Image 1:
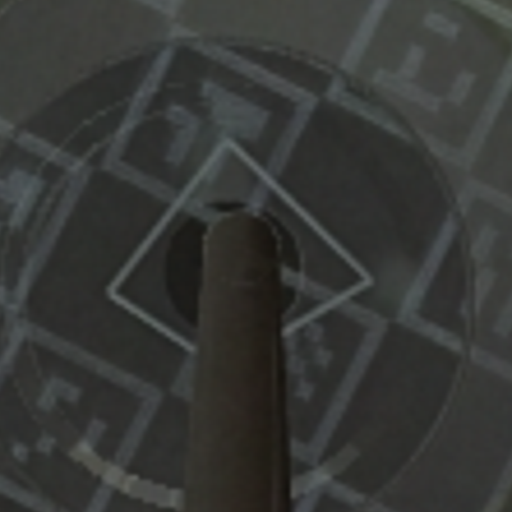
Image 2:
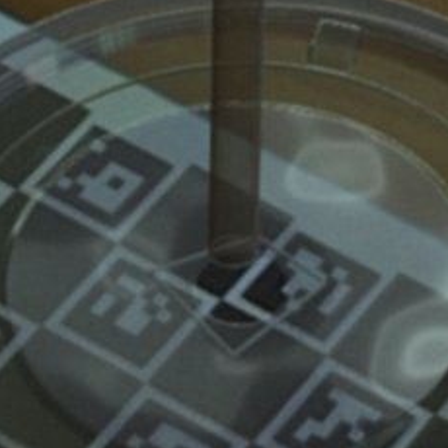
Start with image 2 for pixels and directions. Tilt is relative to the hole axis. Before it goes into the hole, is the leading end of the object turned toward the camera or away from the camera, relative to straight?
toward
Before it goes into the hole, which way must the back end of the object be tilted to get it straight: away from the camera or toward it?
The back end must be tilted 12° toward the camera.
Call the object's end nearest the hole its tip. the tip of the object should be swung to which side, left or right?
right
